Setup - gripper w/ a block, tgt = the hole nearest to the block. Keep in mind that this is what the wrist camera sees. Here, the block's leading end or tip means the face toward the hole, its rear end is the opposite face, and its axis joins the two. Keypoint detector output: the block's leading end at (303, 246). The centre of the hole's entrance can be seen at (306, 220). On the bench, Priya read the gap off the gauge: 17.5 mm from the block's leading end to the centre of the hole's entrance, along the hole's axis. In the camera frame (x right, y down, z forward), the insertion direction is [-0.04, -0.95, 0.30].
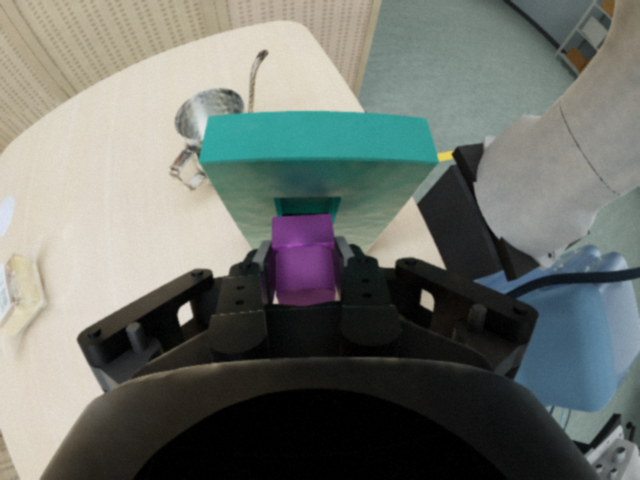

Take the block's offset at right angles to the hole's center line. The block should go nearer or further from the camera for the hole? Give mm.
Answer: Further, 2.8 mm.
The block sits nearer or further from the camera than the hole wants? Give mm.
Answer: Nearer, 2.8 mm.
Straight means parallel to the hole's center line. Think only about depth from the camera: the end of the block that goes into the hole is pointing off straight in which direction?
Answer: Away from the camera
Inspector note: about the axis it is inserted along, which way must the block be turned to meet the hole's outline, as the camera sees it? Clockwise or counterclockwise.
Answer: clockwise
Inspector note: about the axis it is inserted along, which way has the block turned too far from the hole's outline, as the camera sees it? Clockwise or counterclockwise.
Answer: counterclockwise
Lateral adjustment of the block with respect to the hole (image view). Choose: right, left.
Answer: Right
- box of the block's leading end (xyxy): [271, 213, 331, 270]
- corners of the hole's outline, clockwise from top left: (273, 197), (341, 196), (329, 236), (282, 237)
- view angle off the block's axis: 60°
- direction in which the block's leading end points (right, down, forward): [-0.07, -0.85, 0.52]
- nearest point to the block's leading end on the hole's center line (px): (307, 247)
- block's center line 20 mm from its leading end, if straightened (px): (304, 279)
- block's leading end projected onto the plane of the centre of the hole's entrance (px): (303, 219)
